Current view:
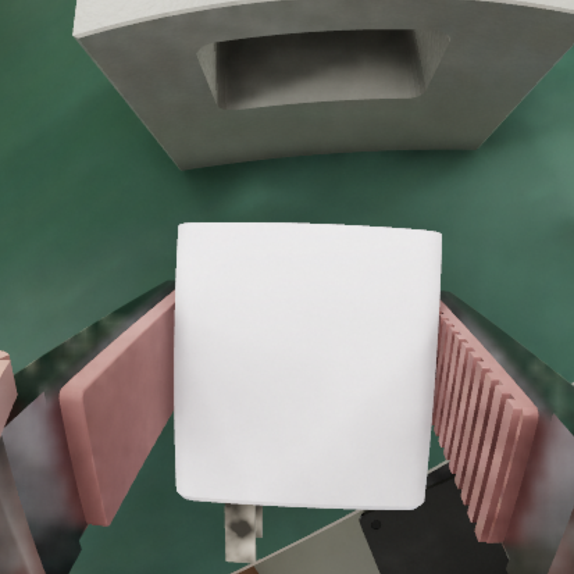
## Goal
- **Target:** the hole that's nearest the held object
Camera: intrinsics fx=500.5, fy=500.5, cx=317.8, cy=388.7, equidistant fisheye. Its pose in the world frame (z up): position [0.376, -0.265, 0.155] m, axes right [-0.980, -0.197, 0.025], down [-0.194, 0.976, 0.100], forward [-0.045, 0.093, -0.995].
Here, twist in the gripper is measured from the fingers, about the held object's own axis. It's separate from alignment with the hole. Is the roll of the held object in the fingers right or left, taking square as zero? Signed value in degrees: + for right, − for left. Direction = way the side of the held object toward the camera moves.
-1
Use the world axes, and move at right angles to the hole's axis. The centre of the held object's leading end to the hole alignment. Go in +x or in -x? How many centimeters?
0.59 cm -x
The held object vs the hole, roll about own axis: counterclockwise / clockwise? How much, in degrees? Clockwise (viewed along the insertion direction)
1 degree counterclockwise
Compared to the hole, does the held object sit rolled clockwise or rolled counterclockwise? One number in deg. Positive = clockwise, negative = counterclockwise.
-1
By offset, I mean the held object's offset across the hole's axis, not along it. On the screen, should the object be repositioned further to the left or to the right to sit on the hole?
It should be repositioned further to the right.
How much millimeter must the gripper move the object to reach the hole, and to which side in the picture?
6.2 mm to the right
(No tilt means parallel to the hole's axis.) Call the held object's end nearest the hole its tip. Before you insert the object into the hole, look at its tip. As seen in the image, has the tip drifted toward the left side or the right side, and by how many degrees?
The right side, 8 degrees
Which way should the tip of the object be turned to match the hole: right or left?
Left
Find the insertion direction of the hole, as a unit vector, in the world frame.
[0.29, -0.96, 0.00]
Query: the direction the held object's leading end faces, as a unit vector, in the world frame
[0.16, -0.99, 0.05]
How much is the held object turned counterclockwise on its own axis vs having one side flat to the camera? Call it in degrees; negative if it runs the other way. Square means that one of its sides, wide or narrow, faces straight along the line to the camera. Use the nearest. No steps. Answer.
2
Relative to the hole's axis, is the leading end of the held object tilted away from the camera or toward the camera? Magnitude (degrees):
2 degrees toward
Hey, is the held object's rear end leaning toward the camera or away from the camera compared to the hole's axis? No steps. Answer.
Away
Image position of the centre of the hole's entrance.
[323, 70]
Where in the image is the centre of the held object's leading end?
[310, 236]
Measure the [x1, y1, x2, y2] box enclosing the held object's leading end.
[173, 223, 446, 251]
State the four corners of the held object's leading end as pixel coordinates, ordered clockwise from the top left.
[173, 223], [446, 232], [416, 251], [209, 244]
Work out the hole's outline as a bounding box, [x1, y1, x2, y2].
[192, 31, 454, 112]
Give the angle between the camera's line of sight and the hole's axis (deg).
60
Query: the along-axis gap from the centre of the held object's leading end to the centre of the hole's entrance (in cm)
3.83
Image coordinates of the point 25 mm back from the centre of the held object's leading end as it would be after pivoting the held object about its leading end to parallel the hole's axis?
[322, 360]
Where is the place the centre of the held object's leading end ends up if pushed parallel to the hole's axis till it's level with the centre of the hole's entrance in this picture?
[295, 71]
